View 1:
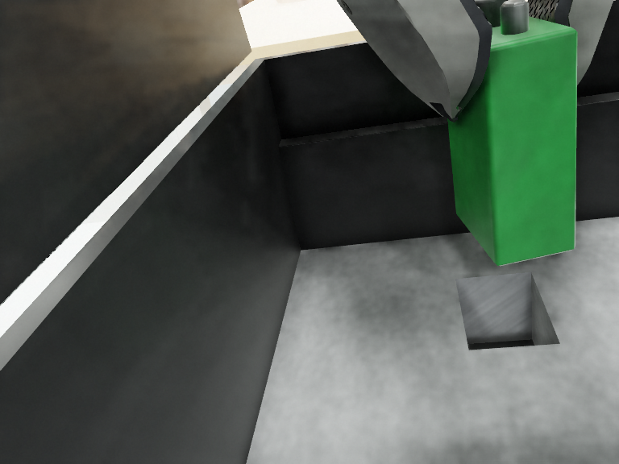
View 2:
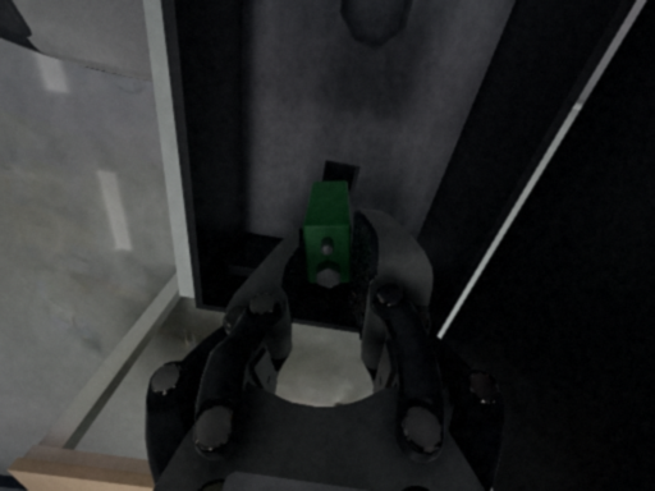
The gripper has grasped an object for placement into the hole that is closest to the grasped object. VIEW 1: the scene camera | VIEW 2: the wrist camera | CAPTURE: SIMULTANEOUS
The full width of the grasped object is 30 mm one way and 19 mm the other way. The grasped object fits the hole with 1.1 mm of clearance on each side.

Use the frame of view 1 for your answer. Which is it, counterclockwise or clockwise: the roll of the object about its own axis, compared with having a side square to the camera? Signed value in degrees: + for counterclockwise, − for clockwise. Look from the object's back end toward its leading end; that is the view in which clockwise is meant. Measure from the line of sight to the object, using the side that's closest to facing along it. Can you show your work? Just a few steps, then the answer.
Across its leading end, its midline runs from (474, 240) to (548, 224)
Square to the camera, that would run from (471, 233) to (551, 230)
So it's rolled about 21° counterclockwise
So: 21

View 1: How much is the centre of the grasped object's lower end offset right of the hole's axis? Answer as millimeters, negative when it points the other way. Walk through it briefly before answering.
Leading end at (511, 232), hole at (502, 308)
Gap along the axis ≈ 20.6 mm
Pushed straight in, it lands at (513, 300)
Its miss has a component of 11.2 px right
Scale that way ≈ 3.98 px/mm
Offset = 11.2 / 3.98 = 2.8 mm
So: 2.8

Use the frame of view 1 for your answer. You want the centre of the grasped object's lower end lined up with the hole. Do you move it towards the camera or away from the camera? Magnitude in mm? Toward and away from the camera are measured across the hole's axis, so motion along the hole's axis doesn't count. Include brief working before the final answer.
View 1: leading end at (511, 232), hole at (502, 308)
View 2: leading end at (330, 206), hole at (337, 188)
Let g be the gap along the axis, d the offset away from view 1's camera, and s the offset to the right in view 1
s ≈ 2.8 mm
In view 1 it looks 18.8 mm out along the axis: 0.81 g + 0.58 d - 0.01 s = 18.8
In view 2 it looks 9.8 mm out along the axis: 0.36 g + 0.89 d - 0.29 s = 9.8
Solving: g = 20.7 mm, d = 3.5 mm
So: towards, 3.5 mm

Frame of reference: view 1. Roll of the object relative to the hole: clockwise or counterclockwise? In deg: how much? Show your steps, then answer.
Across its leading end, its midline runs from (474, 240) to (548, 224)
Matched to the hole, that would run from (472, 236) to (550, 227)
So it's rolled about 12° counterclockwise
So: counterclockwise, 12°

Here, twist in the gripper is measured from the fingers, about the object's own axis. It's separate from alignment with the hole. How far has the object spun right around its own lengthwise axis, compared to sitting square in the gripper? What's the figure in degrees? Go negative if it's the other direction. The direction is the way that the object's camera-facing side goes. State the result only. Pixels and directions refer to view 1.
2
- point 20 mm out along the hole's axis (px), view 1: (499, 241)
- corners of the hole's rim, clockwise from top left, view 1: (454, 278), (531, 271), (561, 344), (468, 350)
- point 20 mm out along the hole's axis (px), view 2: (337, 201)
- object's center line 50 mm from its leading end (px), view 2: (328, 256)
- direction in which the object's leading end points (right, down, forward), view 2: [0.03, -0.54, 0.84]
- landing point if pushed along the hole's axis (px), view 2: (331, 192)

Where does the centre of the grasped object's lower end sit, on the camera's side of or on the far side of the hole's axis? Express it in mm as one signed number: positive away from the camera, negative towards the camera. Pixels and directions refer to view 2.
2.6
